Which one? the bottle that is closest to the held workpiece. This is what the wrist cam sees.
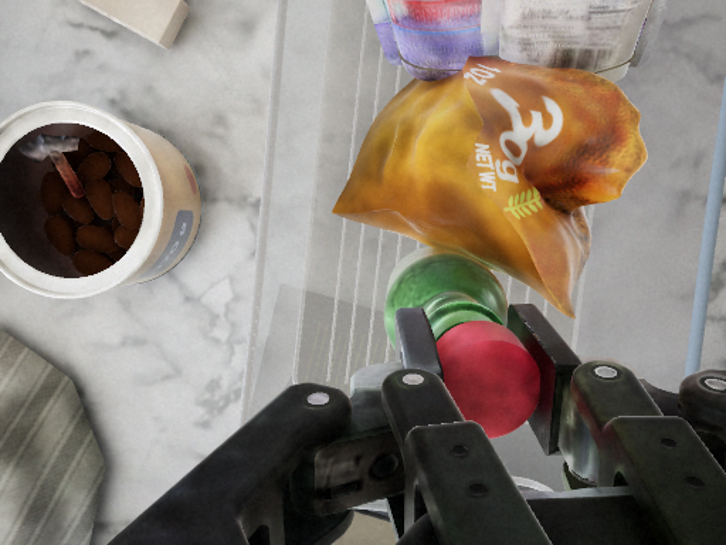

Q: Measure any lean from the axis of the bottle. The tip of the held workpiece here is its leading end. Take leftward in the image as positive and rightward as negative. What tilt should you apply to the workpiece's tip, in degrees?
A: -7°

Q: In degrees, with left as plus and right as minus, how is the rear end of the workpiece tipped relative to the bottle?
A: -7°

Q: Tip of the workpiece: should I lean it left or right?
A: Right.

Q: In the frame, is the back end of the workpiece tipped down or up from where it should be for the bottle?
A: down
